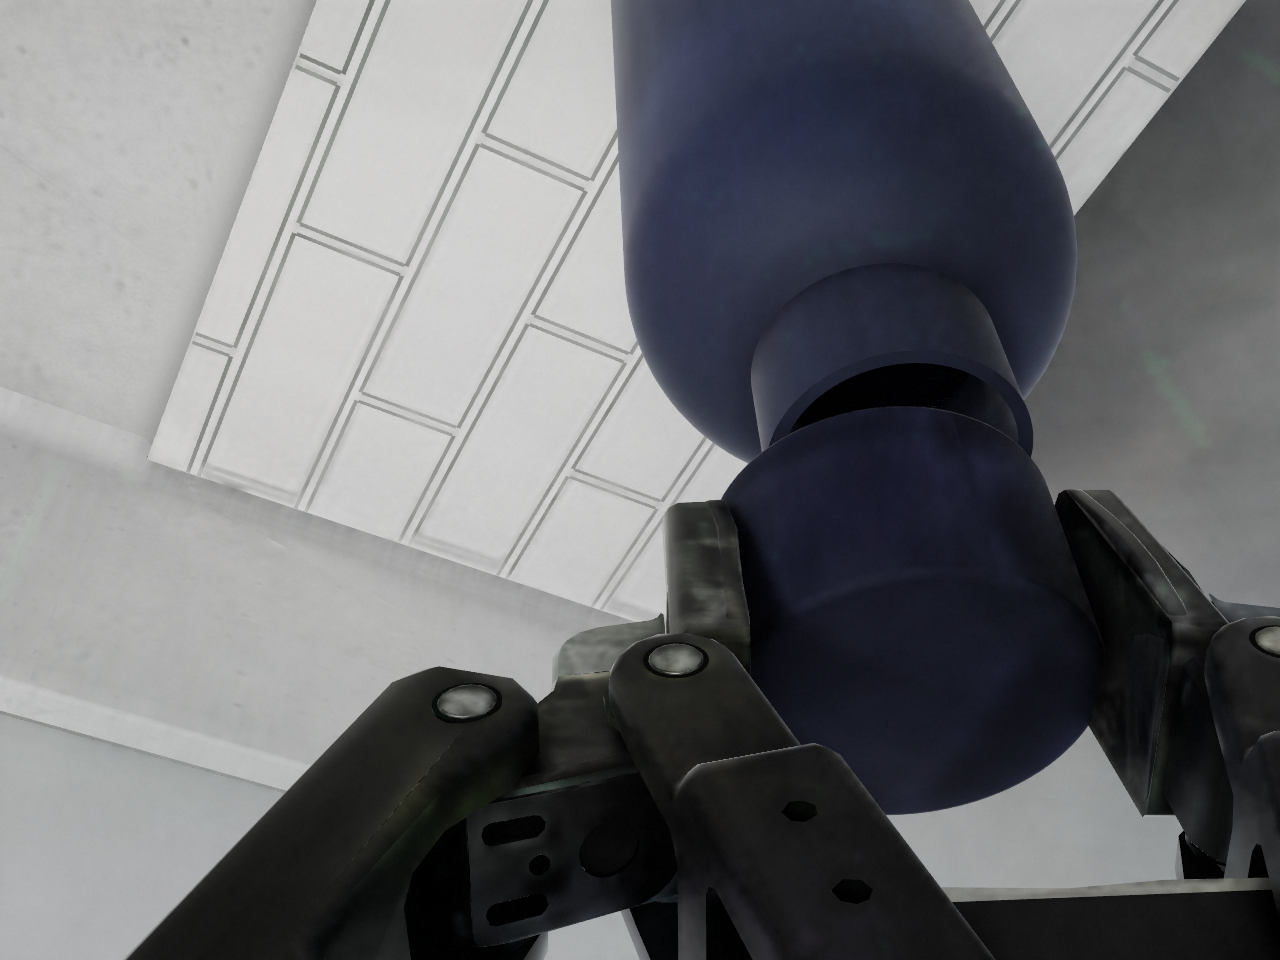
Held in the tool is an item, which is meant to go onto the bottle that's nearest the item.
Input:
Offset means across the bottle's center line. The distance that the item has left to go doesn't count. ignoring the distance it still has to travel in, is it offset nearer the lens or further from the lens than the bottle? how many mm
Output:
nearer the lens, 6 mm
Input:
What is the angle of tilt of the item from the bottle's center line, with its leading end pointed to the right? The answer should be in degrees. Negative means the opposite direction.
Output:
+1
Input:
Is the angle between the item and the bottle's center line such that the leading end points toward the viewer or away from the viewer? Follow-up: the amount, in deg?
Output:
toward, 1°
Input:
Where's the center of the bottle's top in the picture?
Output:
(898, 459)
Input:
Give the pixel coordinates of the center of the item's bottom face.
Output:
(877, 534)
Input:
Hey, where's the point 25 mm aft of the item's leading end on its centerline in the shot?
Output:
(910, 691)
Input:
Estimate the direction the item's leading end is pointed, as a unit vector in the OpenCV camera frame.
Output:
[-0.02, -0.67, 0.75]
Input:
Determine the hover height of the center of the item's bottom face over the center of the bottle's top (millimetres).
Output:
19 mm
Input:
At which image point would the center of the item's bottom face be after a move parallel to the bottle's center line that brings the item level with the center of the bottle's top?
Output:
(854, 439)
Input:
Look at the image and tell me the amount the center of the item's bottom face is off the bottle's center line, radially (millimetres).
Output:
7 mm
